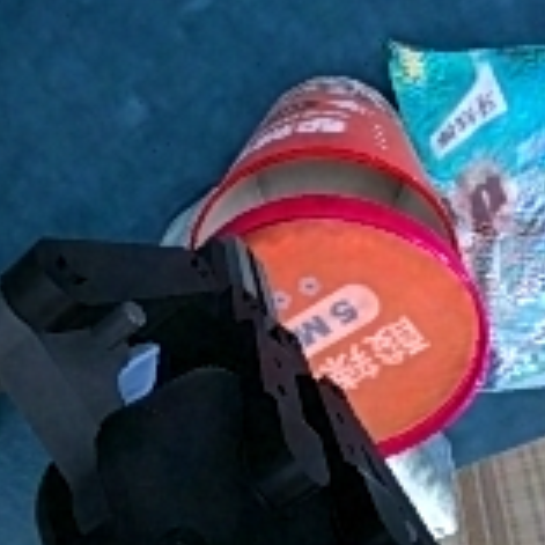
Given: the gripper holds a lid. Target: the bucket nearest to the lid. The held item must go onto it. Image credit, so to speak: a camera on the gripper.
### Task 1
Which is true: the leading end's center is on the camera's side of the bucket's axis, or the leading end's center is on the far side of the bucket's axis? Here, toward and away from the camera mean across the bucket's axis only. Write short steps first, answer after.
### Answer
Leading end at (325, 334), bucket at (321, 281)
Gap along the axis ≈ 23.1 mm
Pushed straight on, it lands at (327, 297)
Its miss has a component of 15.7 px away from the camera
Scale that way ≈ 1.97 px/mm
Offset = 15.7 / 1.97 = 8.0 mm
Final answer: Far side
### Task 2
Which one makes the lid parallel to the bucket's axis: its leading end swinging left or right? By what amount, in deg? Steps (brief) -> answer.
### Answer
Leading end at (325, 334)
10 mm back along its center line: (328, 351)
If it were straight, that would be at (324, 352)
The difference has a component of 3.5 px right
At about 2.71 px/mm, that's 3.5 / 2.71 = 1.3 mm
Its rear end leans asin(1.3 / 10) = 7° that way, so its leading end points left
Final answer: Right, 7°
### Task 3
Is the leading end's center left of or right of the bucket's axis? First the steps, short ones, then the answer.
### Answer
Leading end at (325, 334), bucket at (321, 281)
Gap along the axis ≈ 23.1 mm
Pushed straight on, it lands at (327, 297)
Its miss has a component of 7.1 px right
Scale that way ≈ 2.46 px/mm
Offset = 7.1 / 2.46 = 2.9 mm
Final answer: Right
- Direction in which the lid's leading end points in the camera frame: [-0.05, -0.62, 0.78]
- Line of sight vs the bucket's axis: 36°
